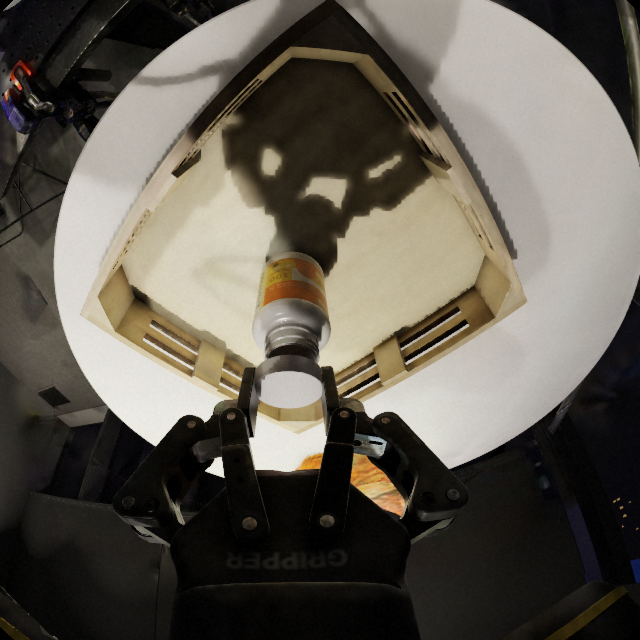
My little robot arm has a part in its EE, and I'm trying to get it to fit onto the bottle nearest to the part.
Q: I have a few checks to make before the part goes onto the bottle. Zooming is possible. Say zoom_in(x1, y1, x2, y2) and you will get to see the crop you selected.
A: zoom_in(210, 300, 340, 430)
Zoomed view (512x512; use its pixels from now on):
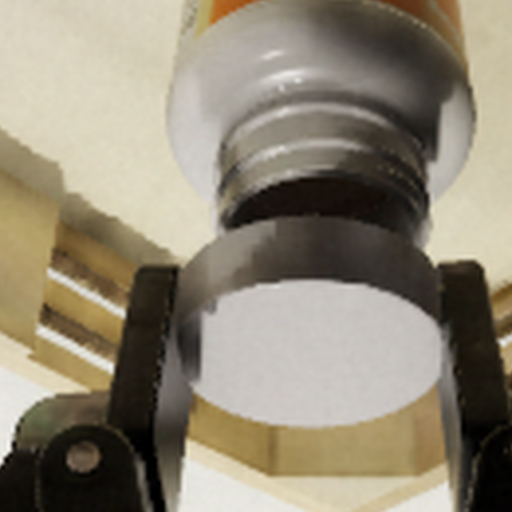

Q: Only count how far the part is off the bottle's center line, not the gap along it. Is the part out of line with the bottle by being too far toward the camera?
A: Yes

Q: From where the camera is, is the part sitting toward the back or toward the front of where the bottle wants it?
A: front

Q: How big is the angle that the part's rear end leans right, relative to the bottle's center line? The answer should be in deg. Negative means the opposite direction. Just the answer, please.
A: 0
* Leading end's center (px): (310, 300)
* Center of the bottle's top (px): (320, 242)
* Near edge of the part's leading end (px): (310, 215)
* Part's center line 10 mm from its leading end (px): (310, 355)
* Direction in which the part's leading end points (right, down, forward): [-0.07, -0.70, 0.71]
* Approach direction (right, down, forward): [-0.06, -0.66, 0.75]
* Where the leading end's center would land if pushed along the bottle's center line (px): (310, 210)
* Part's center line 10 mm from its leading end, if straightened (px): (310, 353)
